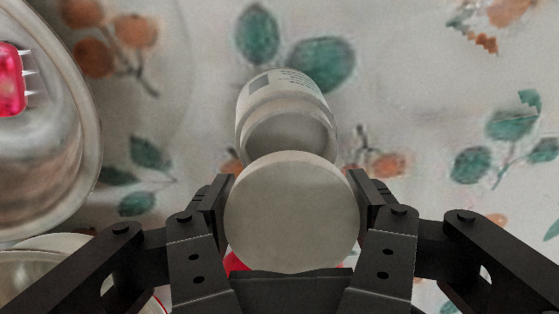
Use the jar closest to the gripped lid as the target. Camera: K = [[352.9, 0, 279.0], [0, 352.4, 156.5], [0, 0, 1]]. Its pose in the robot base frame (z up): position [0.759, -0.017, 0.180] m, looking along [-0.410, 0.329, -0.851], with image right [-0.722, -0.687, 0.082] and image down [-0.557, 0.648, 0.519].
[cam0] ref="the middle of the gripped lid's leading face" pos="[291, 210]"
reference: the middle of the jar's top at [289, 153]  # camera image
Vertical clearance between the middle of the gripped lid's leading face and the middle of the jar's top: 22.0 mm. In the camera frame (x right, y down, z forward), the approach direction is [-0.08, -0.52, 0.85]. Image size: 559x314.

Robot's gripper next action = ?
Swing the gripped lid's rear end 4° to the right and 13° further from the camera, pivoting on its leading end. Move the gripped lid 4 mm to the right and 13 mm nearer to the camera. Then guide it straight on.
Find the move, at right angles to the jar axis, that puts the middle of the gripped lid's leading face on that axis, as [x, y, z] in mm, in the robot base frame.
[8.3, -10.7, 0.0]
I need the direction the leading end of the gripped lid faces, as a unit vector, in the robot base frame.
[-0.23, 0.08, -0.97]
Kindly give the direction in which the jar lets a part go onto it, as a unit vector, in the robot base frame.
[0.00, 0.00, -1.00]
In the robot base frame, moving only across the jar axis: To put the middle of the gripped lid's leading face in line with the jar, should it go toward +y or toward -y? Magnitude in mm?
-y, 11 mm
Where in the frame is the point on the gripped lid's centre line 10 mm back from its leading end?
[291, 222]
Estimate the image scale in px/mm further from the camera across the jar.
2.0
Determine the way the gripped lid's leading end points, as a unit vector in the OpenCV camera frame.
[0.03, -0.33, 0.94]
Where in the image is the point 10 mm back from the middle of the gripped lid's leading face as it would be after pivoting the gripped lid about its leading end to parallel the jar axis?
[294, 227]
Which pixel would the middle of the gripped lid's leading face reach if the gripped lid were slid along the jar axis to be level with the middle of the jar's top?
[285, 178]
